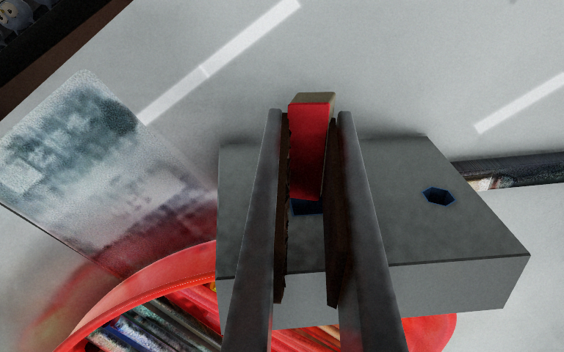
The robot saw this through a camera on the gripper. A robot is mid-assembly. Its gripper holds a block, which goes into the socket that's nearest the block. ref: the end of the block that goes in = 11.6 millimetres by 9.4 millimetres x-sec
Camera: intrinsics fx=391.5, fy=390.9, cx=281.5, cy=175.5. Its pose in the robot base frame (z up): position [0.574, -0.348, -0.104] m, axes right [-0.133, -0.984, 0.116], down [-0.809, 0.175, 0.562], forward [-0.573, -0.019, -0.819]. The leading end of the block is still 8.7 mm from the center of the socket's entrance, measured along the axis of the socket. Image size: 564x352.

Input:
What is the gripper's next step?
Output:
Turn the block 24 deg counterclockwise, as seen from its tail end. Move the block 2.1 mm right and 5.2 mm farther from the camera. Then push it straight in.

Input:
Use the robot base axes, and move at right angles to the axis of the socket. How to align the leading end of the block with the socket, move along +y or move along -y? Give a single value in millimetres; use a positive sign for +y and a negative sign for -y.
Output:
-3.1

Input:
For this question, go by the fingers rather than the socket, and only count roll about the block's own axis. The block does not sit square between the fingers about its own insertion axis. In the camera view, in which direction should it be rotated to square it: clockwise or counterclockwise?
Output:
Counterclockwise

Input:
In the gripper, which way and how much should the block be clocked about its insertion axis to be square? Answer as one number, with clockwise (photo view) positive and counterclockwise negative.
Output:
-16°

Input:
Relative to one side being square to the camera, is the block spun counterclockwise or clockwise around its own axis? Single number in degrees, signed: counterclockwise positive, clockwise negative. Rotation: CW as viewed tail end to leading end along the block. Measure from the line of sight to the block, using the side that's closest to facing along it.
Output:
-13

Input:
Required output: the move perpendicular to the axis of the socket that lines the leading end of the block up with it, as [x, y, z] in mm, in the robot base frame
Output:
[-0.5, -3.1, -4.6]

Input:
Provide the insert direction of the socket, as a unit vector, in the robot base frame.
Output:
[-0.99, 0.15, 0.00]
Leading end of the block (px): (305, 192)
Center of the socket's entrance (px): (310, 203)
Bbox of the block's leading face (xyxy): [285, 181, 324, 203]
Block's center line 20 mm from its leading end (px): (308, 139)
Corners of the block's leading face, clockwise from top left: (293, 181), (324, 187), (318, 203), (285, 197)
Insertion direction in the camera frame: [-0.02, 0.83, 0.56]
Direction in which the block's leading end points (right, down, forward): [-0.01, 0.83, 0.56]
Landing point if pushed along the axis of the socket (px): (304, 212)
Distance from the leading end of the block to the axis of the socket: 5.6 mm
